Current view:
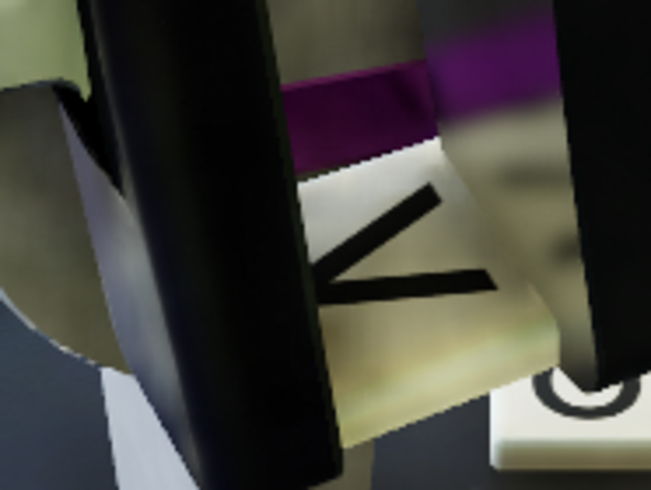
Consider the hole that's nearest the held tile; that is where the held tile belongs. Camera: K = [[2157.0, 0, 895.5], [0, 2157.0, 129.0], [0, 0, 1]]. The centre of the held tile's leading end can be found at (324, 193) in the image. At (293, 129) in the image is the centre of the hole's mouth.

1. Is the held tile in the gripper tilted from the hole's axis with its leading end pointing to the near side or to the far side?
Near side
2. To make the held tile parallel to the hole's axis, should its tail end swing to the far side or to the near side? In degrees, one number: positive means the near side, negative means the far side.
7
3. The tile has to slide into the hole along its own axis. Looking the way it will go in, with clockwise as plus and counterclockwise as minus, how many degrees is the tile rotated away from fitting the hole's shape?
-9°
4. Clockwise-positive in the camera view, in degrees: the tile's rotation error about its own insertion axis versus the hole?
-9°
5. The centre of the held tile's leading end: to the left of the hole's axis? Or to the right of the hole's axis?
Left
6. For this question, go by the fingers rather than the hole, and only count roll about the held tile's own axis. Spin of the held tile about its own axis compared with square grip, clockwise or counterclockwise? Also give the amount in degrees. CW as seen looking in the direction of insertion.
Counterclockwise, 3°
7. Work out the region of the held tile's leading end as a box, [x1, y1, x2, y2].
[173, 124, 465, 266]
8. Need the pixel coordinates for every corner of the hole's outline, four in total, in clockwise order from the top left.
(129, 118), (444, 61), (441, 139), (134, 201)
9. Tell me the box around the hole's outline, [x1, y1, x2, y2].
[129, 61, 444, 201]
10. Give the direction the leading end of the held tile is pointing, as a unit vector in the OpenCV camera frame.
[-0.52, -0.60, 0.60]
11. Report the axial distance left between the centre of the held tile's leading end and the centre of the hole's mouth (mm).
7 mm
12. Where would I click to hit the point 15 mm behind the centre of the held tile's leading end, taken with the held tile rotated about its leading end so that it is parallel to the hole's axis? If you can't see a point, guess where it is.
(417, 327)
